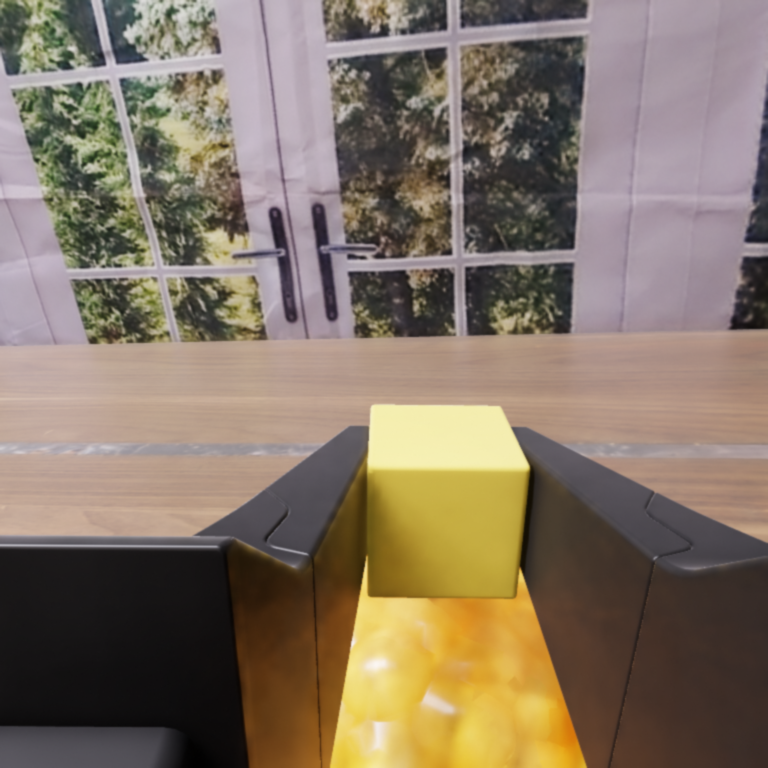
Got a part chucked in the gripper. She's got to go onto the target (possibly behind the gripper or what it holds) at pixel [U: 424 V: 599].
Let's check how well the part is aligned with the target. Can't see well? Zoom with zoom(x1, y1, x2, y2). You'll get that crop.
zoom(240, 370, 580, 710)
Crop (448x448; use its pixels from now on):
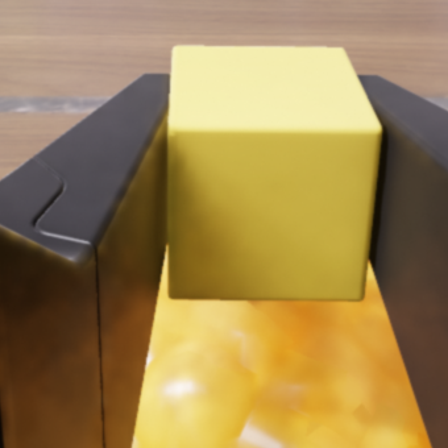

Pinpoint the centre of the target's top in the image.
[242, 302]

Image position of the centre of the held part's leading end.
[258, 242]

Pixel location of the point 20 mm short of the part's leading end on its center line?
[264, 113]

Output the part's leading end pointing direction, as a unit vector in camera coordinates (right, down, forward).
[-0.01, 0.94, 0.35]

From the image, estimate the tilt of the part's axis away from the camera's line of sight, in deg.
54.0 deg

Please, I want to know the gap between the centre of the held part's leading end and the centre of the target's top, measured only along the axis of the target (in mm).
16.4 mm

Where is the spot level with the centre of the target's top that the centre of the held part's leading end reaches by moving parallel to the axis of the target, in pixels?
[263, 334]

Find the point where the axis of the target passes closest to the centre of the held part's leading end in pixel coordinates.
[237, 214]

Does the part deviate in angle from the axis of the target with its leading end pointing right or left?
left

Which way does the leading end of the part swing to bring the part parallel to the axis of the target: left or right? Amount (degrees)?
right, 4.7 deg

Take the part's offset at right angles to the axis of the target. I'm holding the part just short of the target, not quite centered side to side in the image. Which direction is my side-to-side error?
Rightward.

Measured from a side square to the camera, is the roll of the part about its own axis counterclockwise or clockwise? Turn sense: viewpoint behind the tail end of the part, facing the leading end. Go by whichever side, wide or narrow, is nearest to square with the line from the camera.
counterclockwise

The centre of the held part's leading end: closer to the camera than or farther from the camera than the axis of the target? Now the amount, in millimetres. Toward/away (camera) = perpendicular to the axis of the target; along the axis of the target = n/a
closer, 6.7 mm

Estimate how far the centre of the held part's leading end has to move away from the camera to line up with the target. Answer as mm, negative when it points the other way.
6.7

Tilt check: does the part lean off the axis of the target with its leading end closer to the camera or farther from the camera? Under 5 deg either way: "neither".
neither

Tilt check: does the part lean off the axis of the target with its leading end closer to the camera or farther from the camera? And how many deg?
closer, 1.4 deg
